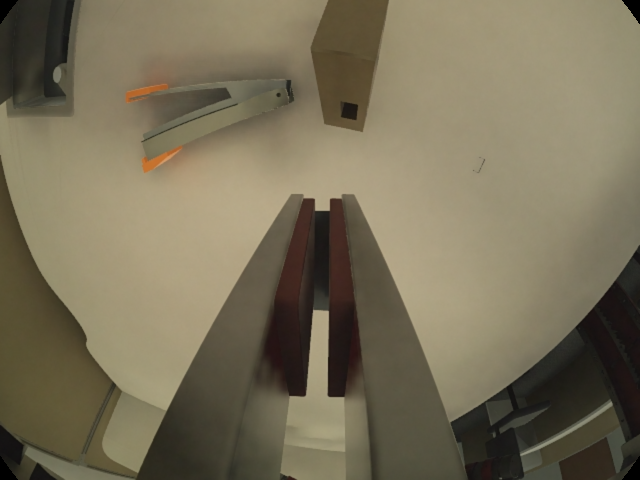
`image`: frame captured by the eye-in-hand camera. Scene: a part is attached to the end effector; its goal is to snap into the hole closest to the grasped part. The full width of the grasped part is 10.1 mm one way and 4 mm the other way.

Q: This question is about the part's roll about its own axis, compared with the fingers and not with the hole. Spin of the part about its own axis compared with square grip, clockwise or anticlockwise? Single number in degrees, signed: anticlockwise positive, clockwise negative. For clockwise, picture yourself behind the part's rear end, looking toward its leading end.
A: +7

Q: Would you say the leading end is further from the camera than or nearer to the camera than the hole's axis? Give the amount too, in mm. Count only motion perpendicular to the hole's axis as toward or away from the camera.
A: nearer, 4.7 mm

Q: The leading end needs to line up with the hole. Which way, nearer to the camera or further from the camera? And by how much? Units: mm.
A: further, 4.7 mm

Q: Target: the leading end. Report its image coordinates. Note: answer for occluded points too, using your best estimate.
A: (324, 211)

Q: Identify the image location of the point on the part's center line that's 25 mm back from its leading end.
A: (323, 301)

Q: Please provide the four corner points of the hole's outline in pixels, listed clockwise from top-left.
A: (340, 101), (358, 104), (356, 120), (340, 117)

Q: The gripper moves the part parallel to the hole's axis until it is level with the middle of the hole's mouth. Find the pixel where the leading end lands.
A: (350, 104)

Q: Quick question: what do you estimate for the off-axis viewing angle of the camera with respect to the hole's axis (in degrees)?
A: 64 degrees

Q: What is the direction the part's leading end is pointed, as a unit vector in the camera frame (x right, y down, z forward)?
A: [0.01, -1.00, -0.06]

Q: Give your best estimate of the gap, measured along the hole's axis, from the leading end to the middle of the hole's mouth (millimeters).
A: 32.7 mm

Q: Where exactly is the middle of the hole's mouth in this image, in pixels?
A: (348, 111)

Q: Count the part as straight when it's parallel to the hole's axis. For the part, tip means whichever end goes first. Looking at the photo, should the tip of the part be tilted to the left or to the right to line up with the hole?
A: To the right.

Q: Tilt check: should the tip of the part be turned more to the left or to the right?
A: right
